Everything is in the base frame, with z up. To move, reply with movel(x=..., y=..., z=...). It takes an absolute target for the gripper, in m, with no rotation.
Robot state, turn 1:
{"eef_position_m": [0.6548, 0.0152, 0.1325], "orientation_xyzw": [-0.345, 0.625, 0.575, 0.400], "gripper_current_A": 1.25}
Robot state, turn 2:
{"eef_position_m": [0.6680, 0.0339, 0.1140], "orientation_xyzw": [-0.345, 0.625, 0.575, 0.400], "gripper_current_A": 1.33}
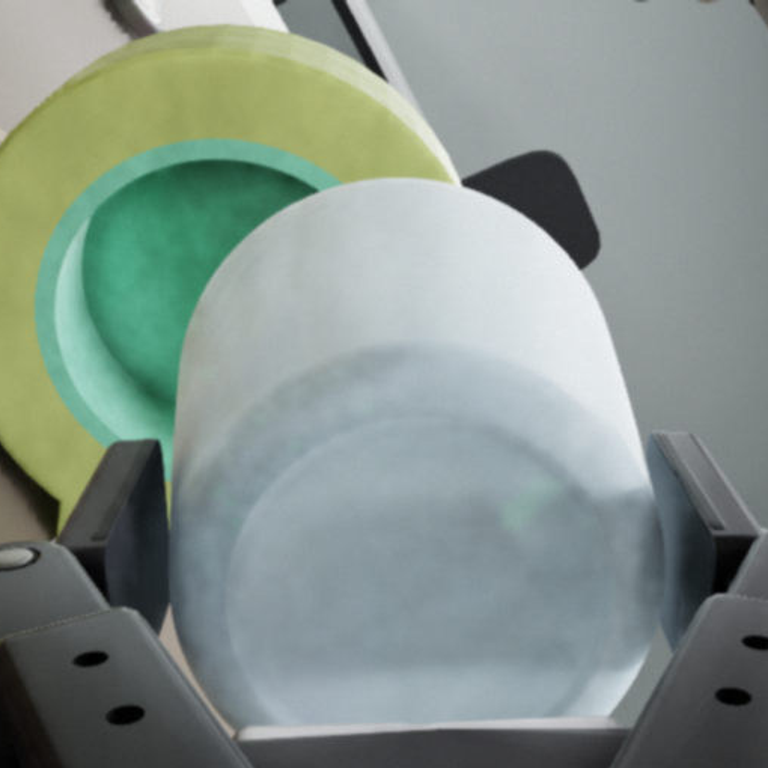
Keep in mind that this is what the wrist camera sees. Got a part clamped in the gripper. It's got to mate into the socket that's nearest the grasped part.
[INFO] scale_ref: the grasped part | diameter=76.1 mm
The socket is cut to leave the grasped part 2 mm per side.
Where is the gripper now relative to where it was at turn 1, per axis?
[0.0132, 0.0187, -0.0185]
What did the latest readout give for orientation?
[-0.345, 0.625, 0.575, 0.400]
